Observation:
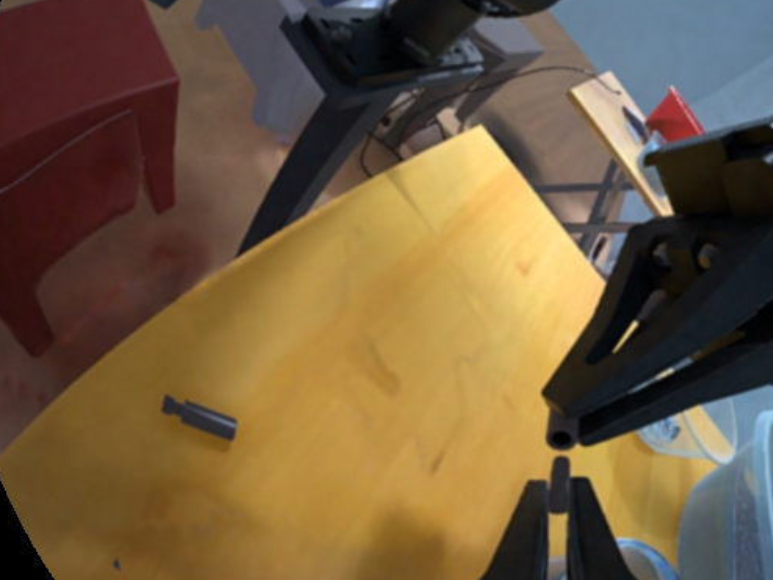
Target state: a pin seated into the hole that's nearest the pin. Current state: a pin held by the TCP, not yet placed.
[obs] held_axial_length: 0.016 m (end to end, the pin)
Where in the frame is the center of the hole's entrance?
(561, 439)
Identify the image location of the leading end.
(561, 461)
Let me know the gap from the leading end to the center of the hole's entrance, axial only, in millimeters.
3.8 mm
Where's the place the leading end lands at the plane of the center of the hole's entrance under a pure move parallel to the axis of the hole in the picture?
(562, 451)
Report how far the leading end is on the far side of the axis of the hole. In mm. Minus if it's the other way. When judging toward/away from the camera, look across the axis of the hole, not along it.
4.3
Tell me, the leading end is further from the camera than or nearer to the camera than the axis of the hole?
Further
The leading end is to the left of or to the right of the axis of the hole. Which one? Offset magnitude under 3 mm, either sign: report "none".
none
